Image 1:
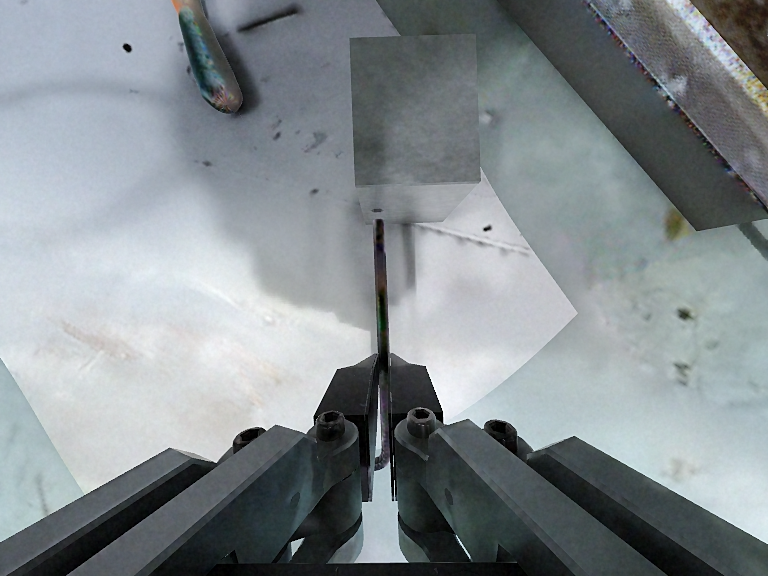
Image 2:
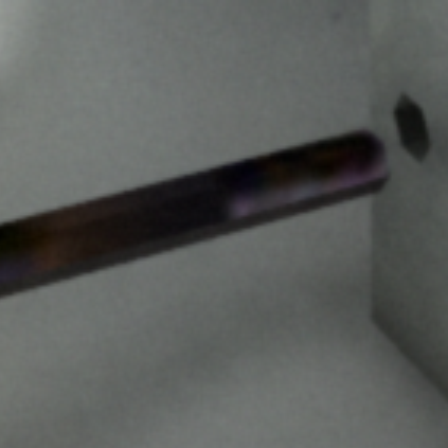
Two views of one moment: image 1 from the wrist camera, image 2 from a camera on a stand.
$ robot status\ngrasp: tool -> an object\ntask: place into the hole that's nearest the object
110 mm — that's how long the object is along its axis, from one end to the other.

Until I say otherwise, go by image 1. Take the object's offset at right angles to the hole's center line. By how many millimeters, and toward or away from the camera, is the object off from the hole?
1.6 mm away from the camera.
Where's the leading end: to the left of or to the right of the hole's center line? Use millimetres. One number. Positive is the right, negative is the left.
0.4
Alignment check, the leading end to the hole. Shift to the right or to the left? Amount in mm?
0.4 mm left
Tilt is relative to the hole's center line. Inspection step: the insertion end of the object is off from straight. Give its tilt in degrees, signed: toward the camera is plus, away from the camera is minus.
-4°
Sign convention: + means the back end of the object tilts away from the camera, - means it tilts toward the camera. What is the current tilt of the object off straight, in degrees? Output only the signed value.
-4
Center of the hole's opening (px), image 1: [377, 210]
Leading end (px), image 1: [378, 220]
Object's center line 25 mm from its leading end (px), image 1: [380, 274]
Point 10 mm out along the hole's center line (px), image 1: [378, 232]
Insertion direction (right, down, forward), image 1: [-0.04, -1.00, -0.01]
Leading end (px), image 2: [374, 159]
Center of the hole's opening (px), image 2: [412, 128]
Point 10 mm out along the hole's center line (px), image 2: [312, 161]
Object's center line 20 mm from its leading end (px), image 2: [166, 215]
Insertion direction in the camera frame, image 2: [0.84, -0.38, 0.39]
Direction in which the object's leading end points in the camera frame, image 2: [0.83, -0.34, 0.44]
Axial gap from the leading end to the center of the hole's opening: 4.1 mm
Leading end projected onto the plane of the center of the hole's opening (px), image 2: [413, 146]
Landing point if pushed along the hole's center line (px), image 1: [378, 211]
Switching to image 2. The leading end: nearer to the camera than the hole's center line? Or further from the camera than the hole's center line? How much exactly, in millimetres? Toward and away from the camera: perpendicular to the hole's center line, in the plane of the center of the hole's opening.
0.7 mm further
